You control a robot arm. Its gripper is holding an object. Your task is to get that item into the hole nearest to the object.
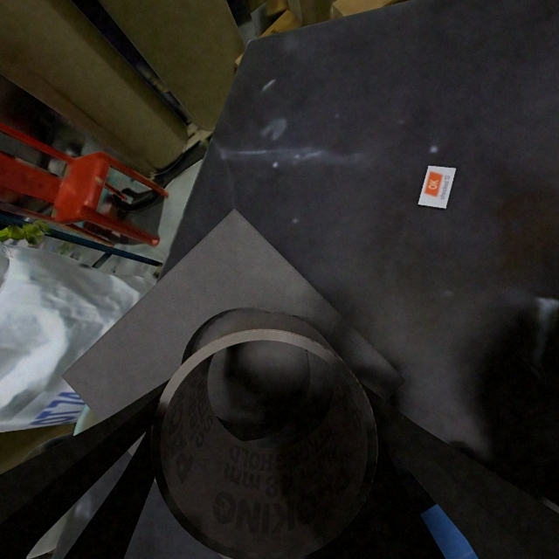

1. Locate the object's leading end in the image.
(270, 383)
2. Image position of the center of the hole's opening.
(245, 373)
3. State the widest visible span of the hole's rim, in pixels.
133 px
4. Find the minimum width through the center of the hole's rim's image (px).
129 px
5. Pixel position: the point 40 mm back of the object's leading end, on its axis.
(265, 429)
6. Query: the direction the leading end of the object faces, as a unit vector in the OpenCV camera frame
[0.01, 0.04, 1.00]
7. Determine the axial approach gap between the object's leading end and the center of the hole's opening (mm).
10.1 mm
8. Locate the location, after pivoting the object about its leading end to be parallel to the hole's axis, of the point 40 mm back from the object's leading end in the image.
(264, 427)
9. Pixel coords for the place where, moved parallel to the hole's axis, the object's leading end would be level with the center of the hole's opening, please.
(271, 376)
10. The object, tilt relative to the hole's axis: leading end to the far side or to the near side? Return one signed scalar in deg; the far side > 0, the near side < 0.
-1
